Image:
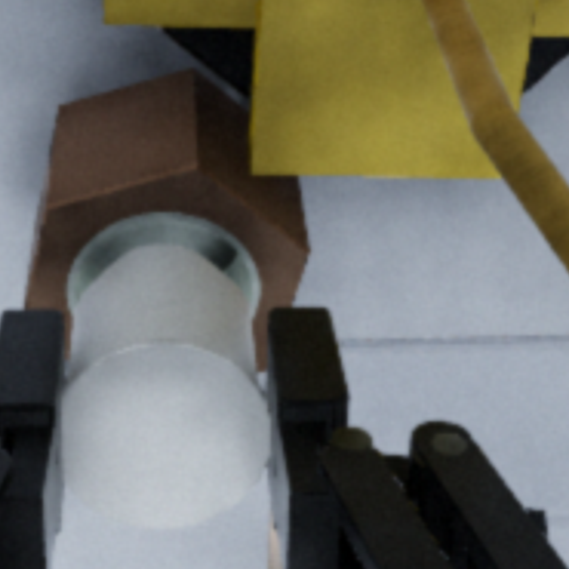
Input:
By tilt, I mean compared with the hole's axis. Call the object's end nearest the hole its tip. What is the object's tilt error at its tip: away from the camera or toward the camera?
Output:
The tip is off by 7° away from the camera.
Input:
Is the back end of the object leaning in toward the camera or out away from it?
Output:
toward
